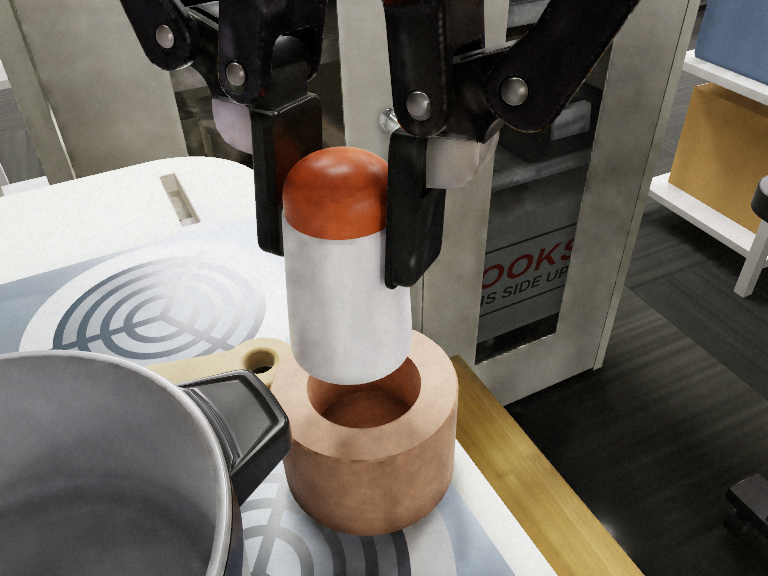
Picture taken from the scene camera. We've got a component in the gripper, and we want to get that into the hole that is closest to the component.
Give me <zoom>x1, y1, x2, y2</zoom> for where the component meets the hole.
<zoom>200, 100, 600, 500</zoom>
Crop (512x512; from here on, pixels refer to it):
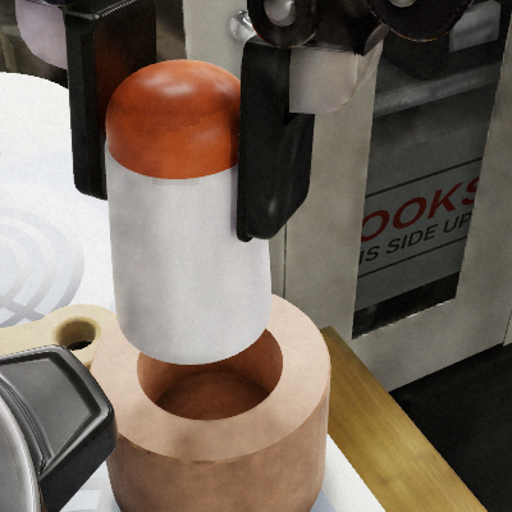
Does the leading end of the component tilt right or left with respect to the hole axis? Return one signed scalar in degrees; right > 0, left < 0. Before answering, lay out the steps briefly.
Leading end at x=194, y=312
50 mm back along its center line: x=180, y=115
If it were straight, that would be at x=177, y=117
The difference has a component of 4.0 px right
At about 5.42 px/mm, that's 4.0 / 5.42 = 0.7 mm
Its rear end leans asin(0.7 / 50) = 1° that way, so its leading end points left
Final answer: -1
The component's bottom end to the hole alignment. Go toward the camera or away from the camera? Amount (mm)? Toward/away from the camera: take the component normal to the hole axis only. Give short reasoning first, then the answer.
Leading end at x=194, y=312, hole at x=209, y=362
Gap along the axis ≈ 19.7 mm
Pushed straight in, it lands at x=199, y=372
Its miss has a component of 9.7 px toward the camera
Scale that way ≈ 3.11 px/mm
Offset = 9.7 / 3.11 = 3.1 mm
Final answer: 3.1 mm away
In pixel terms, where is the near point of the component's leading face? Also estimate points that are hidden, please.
x=198, y=369
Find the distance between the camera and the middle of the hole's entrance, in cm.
20.1 cm
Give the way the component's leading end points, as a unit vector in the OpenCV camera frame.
[0.02, 0.78, 0.62]
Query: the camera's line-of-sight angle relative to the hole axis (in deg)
43
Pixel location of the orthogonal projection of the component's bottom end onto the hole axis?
x=205, y=302
